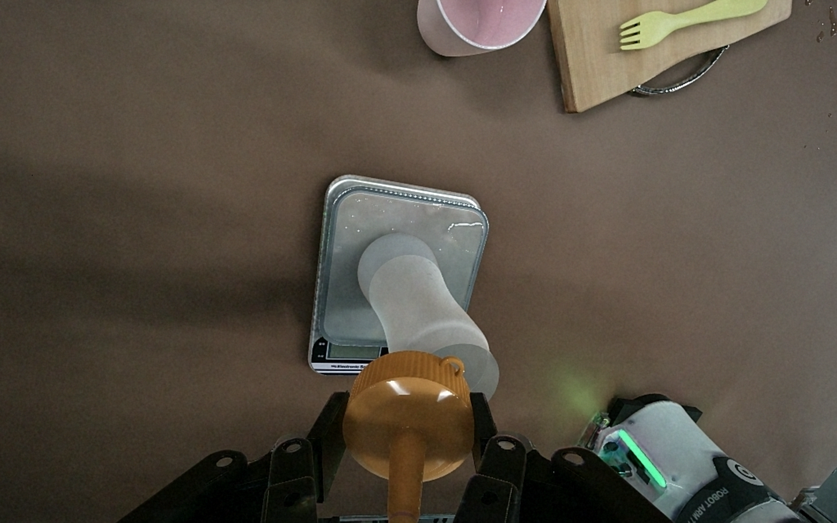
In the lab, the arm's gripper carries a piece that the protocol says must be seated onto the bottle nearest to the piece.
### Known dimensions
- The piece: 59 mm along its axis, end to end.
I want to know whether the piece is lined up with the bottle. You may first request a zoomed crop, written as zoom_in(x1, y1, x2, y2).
zoom_in(260, 163, 620, 523)
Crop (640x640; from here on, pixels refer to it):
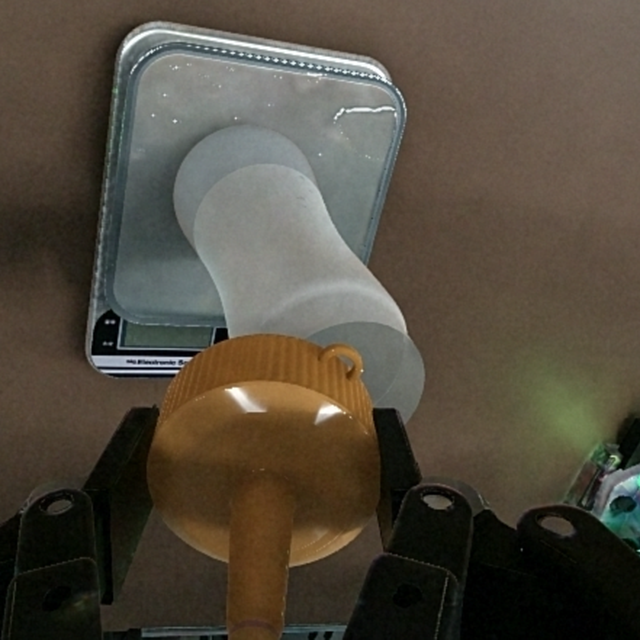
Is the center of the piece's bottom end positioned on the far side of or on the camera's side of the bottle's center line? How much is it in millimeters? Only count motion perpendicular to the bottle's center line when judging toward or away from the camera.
camera's side, 9 mm
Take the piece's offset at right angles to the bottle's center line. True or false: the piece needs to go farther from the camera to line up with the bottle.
True
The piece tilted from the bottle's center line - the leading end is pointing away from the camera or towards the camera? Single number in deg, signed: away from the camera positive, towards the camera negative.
7
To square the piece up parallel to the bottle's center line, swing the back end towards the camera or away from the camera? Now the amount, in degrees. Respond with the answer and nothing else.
away, 7 deg
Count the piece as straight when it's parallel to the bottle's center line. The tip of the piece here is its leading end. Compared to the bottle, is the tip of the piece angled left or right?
Right.
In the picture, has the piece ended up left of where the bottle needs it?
Yes
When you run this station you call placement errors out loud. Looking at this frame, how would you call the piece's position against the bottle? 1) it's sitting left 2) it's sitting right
1
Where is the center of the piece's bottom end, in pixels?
(267, 424)
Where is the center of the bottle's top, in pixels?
(328, 365)
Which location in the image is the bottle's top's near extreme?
(304, 297)
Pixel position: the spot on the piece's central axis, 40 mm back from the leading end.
(257, 576)
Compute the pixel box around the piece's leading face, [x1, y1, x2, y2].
[162, 333, 374, 506]
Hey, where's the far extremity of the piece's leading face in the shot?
(297, 504)
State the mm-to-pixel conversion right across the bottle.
3.4
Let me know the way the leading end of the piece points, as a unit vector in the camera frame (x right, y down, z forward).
[0.02, -0.32, 0.95]
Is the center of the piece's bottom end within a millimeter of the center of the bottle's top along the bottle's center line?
no
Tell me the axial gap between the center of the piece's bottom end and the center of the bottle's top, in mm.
21 mm
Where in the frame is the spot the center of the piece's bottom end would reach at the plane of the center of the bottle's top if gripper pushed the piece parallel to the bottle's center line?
(252, 371)
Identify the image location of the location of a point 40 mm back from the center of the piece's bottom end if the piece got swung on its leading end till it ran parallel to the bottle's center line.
(312, 577)
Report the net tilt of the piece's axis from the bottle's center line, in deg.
15 deg
